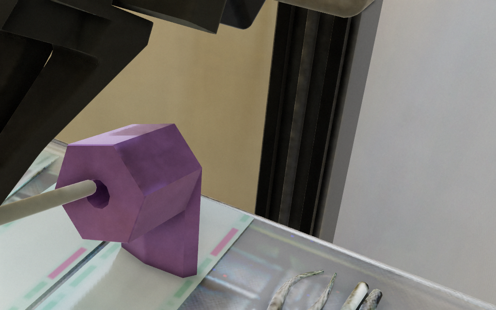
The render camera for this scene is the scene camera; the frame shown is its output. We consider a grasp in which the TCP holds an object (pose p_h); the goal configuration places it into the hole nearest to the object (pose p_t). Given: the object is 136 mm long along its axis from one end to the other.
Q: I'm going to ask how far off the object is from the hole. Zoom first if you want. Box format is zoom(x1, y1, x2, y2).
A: zoom(0, 100, 120, 220)
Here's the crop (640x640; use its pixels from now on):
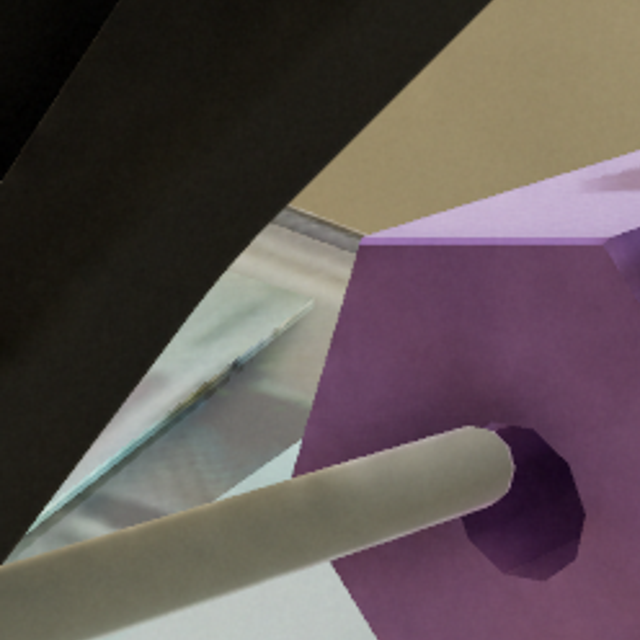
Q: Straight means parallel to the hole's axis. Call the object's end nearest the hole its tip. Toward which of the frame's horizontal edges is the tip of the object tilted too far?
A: Toward the bottom edge
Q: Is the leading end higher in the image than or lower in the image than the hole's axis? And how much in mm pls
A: higher, 3.2 mm
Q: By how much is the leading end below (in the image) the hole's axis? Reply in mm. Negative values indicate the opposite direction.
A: -3.2
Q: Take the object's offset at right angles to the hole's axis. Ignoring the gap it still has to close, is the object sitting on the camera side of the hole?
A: Yes
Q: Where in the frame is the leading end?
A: [487, 463]
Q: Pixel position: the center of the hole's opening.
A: [518, 502]
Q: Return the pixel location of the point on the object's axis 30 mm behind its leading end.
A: [132, 576]
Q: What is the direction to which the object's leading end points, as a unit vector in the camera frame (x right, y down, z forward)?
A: [0.45, -0.17, 0.88]
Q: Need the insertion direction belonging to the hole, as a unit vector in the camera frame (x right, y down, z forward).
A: [0.43, -0.23, 0.87]
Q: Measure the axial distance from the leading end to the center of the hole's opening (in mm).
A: 4.8 mm
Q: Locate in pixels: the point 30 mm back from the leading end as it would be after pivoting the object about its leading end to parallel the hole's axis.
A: [144, 608]
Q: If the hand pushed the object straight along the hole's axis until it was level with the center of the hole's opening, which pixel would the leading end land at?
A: [534, 443]
